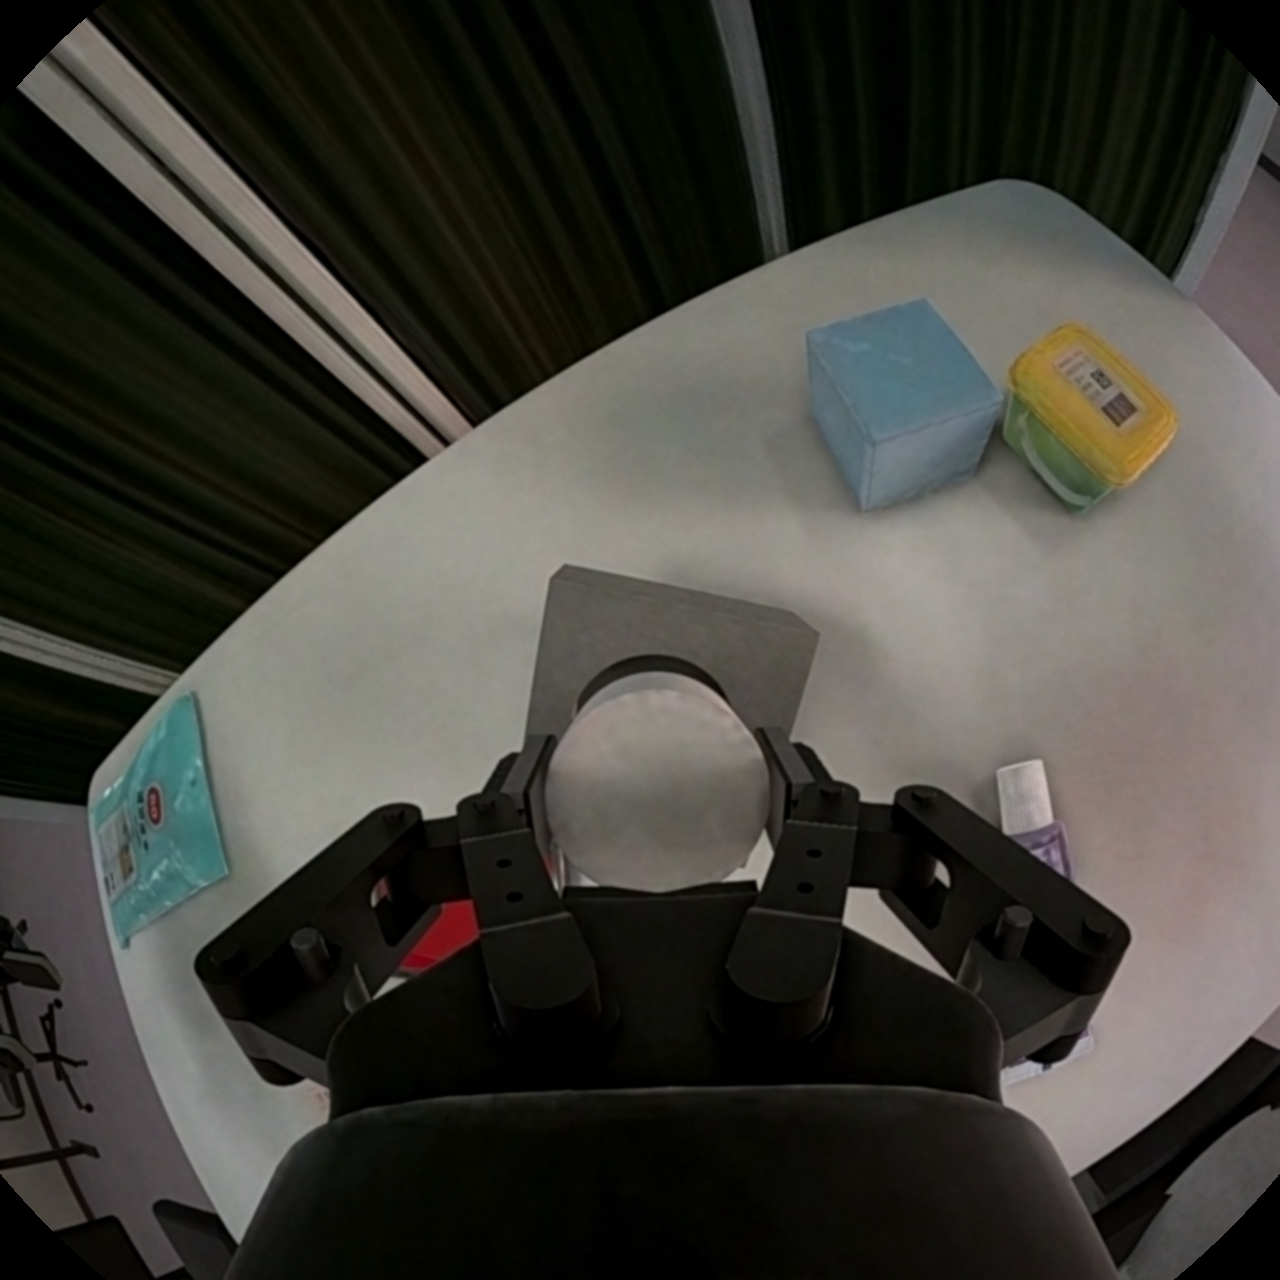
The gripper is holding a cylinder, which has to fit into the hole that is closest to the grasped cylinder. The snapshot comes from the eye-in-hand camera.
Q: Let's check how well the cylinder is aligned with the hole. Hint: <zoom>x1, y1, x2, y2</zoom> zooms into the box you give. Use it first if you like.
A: <zoom>460, 560, 870, 970</zoom>
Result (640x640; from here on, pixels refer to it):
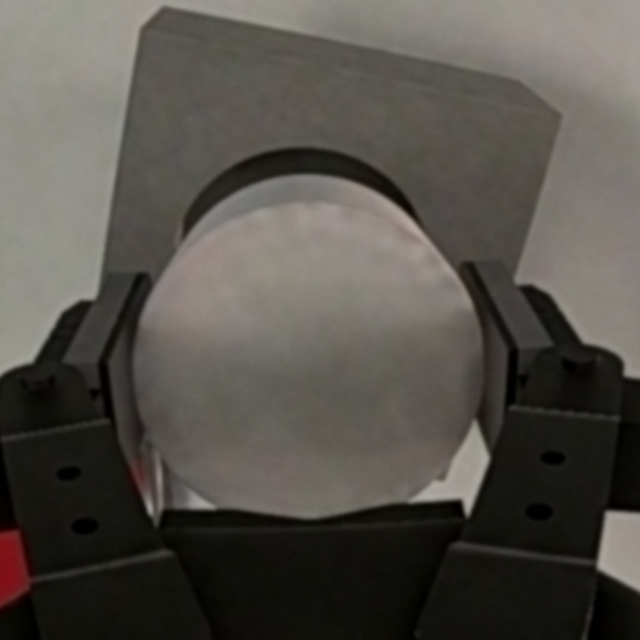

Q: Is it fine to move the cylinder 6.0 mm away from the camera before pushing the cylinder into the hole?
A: No. Tilt the cylinder's rear end 11° away from the camera, pivoting on its leading end. Then make that move, and slide it straight in.

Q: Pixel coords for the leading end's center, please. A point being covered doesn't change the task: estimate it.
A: (305, 314)

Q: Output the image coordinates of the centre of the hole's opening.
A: (300, 270)

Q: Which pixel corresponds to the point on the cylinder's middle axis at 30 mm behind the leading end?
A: (308, 363)

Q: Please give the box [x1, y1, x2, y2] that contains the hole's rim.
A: [172, 146, 428, 381]

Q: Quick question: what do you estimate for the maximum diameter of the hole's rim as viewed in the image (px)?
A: 256 px

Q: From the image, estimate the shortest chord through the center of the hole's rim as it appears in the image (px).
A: 233 px

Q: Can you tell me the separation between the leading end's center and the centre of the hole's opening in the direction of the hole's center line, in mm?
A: 34.3 mm

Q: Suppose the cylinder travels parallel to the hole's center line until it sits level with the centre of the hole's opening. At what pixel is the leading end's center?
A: (301, 246)
